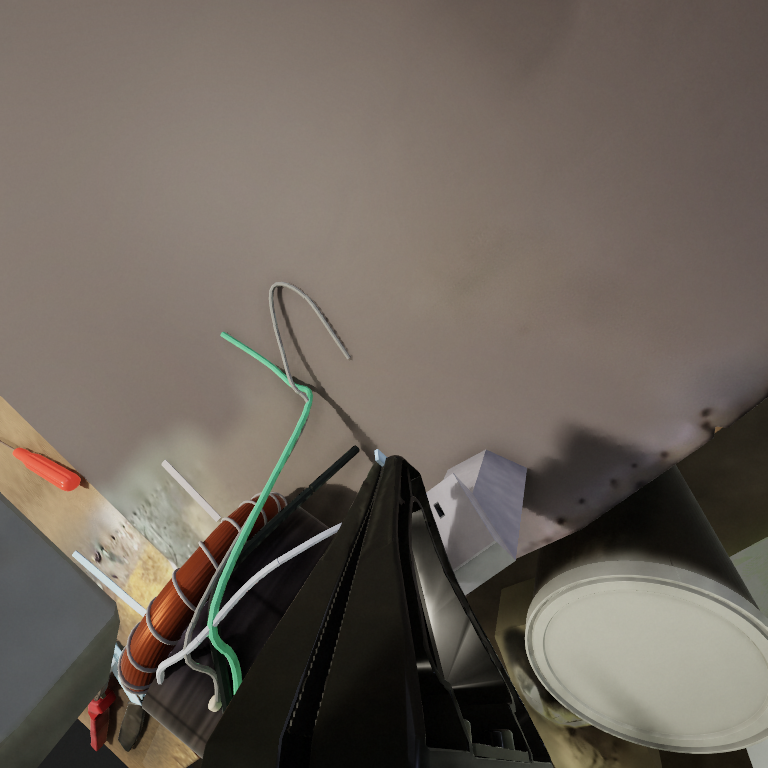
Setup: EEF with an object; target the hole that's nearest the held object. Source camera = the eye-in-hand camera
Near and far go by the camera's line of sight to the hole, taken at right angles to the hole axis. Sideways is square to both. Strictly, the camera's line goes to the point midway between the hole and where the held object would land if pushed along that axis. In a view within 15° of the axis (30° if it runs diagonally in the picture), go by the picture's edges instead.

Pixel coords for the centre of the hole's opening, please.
[439, 510]

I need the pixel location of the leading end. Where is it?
[426, 500]

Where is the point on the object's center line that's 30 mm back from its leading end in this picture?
[379, 456]

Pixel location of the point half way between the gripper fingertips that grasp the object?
[396, 468]

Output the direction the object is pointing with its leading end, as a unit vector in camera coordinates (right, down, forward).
[0.54, 0.60, 0.59]

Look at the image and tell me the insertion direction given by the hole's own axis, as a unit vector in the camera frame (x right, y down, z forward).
[0.54, 0.60, 0.58]

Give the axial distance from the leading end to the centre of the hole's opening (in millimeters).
9 mm

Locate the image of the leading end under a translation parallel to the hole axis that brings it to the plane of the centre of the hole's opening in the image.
[439, 511]

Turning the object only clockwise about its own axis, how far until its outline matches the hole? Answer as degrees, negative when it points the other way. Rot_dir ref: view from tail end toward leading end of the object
-12

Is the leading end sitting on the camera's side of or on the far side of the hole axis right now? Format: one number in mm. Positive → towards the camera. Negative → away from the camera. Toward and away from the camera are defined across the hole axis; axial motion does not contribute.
0

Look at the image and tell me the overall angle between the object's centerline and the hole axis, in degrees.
0°
